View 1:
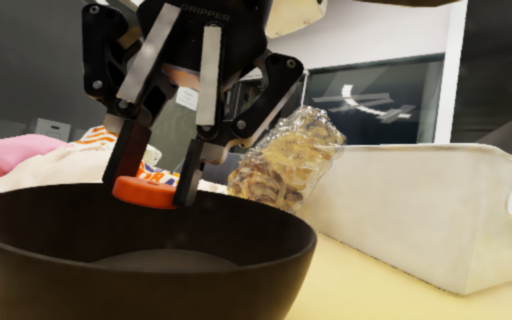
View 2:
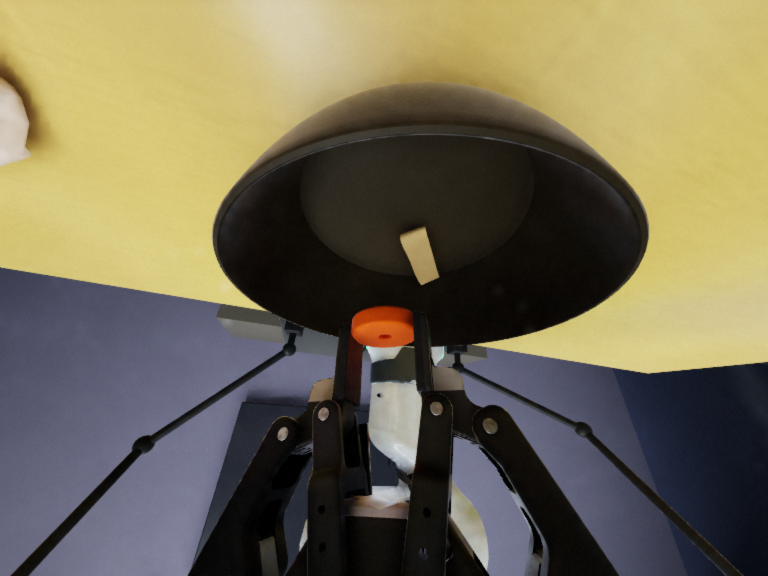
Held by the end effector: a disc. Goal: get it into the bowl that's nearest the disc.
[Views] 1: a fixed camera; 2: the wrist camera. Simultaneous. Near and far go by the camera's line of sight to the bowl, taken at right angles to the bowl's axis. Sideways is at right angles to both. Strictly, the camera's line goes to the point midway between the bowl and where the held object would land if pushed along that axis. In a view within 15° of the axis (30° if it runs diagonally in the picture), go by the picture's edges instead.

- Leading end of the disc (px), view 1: [147, 200]
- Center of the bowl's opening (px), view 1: [182, 205]
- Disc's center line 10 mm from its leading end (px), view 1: [153, 183]
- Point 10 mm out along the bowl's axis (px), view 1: [185, 189]
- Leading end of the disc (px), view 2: [384, 320]
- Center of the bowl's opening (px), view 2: [409, 304]
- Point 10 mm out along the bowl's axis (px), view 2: [408, 323]
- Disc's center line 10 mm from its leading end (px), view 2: [385, 337]
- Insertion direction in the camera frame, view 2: [0.06, -0.89, 0.46]
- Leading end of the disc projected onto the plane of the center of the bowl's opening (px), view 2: [385, 315]
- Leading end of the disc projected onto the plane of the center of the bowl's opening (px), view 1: [147, 205]
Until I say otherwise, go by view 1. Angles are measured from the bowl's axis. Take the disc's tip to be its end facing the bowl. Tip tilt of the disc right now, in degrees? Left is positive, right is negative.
+7°
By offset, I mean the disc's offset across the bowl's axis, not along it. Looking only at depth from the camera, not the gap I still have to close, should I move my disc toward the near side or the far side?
Toward the far side.
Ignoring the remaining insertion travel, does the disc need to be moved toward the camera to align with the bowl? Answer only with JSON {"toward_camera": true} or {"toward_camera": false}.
{"toward_camera": false}
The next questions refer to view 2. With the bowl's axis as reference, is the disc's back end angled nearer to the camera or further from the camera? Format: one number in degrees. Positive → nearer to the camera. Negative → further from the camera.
+5
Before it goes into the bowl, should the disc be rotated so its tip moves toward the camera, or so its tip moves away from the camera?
It should be rotated so its tip moves toward the camera.
